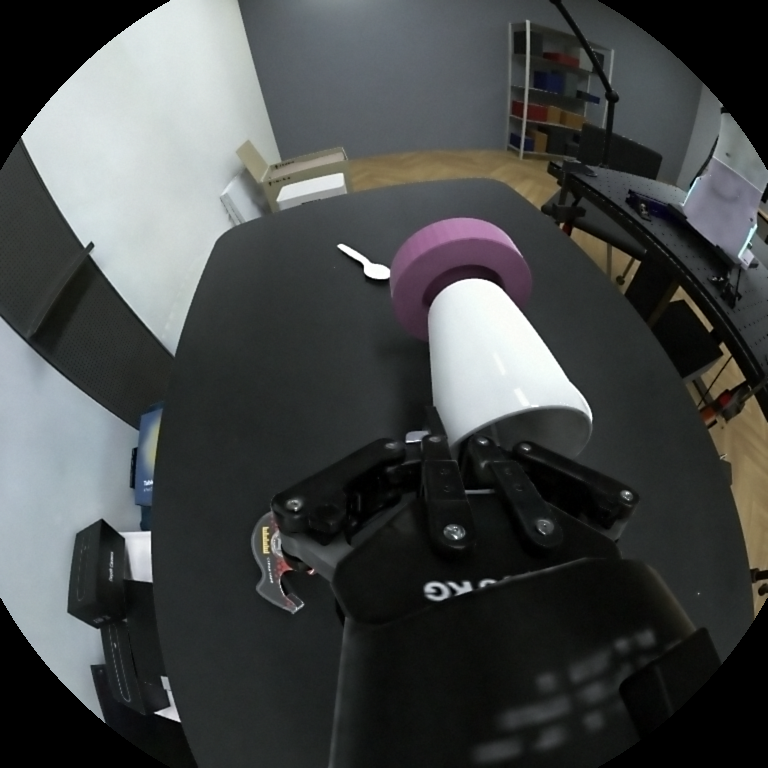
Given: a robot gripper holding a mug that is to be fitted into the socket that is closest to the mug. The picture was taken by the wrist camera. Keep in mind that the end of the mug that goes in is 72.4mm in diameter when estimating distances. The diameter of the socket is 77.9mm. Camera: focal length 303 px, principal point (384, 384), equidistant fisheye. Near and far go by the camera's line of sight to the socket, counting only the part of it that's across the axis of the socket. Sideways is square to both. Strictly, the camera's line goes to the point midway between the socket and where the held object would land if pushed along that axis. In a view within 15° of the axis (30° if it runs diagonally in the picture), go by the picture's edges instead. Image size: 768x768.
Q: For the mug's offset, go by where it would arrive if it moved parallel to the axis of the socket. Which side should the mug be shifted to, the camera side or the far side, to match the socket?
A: The far side, 10 mm.

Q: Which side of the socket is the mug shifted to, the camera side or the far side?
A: The camera side, 10 mm.

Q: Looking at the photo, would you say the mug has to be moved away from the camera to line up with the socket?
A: Yes

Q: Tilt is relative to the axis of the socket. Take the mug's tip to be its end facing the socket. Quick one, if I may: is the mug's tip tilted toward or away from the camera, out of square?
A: Away

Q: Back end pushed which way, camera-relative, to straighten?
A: Away from the camera.
